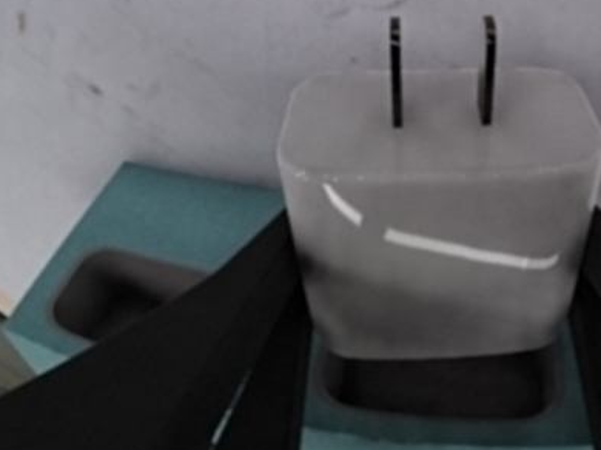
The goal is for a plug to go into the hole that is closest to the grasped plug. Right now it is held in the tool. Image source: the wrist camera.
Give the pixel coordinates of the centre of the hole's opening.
(440, 359)
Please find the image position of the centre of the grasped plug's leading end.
(438, 305)
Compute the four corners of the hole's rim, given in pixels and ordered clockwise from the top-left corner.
(341, 297), (551, 310), (556, 419), (314, 401)
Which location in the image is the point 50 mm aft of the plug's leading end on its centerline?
(441, 107)
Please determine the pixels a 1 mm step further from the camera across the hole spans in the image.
3.7
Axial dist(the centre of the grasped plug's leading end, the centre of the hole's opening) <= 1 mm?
No
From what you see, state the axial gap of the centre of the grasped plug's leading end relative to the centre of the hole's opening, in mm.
18 mm
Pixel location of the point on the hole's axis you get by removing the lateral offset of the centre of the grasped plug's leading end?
(439, 315)
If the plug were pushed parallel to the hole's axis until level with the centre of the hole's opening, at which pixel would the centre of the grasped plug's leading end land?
(439, 349)
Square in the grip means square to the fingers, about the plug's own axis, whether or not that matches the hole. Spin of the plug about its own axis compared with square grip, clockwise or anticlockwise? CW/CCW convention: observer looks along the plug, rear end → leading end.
Anticlockwise
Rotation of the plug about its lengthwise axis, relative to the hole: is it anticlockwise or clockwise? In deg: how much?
Anticlockwise, 9 degrees
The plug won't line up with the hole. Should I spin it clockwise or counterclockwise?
Spin it 9° clockwise.
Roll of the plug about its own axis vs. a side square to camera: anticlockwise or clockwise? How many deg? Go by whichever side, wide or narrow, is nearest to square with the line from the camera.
Anticlockwise, 4 degrees
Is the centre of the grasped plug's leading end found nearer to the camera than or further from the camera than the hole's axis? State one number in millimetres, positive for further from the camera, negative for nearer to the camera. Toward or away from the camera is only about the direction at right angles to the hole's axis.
3
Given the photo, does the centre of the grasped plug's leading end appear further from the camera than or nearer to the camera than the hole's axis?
Further
